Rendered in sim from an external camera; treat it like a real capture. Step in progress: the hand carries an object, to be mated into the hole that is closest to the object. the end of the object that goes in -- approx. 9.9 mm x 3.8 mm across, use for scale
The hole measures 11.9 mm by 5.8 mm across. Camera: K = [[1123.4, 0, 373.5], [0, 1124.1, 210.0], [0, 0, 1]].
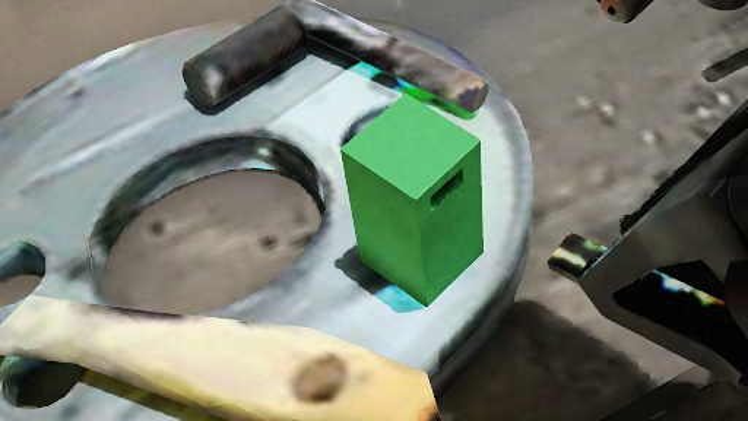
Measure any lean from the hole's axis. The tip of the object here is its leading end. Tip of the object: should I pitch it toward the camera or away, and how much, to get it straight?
Toward, 7.4°
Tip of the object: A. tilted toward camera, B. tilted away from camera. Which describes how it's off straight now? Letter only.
B
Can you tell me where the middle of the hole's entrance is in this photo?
(447, 189)
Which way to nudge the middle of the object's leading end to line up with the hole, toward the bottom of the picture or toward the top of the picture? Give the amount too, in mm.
2.5 mm down
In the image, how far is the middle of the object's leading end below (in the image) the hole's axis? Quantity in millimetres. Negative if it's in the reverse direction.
-2.5
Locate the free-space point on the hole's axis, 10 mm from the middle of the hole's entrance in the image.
(478, 210)
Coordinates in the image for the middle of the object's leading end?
(559, 250)
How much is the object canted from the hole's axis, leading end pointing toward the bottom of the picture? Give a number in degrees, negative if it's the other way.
6.3
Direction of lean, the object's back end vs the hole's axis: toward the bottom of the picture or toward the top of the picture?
Up
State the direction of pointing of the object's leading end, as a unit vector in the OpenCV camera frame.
[-0.72, -0.37, 0.58]
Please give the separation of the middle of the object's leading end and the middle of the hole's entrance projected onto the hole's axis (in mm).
30.6
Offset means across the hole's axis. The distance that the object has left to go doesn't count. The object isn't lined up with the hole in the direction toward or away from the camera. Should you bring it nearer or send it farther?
Nearer
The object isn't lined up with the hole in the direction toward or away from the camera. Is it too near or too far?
Too far
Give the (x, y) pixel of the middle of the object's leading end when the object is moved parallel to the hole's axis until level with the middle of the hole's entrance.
(459, 185)
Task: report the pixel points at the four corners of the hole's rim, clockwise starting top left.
(430, 197), (462, 167), (463, 182), (431, 212)
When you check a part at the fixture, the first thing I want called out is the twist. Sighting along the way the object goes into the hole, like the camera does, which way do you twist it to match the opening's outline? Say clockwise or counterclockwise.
clockwise
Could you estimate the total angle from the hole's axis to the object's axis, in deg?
9.7
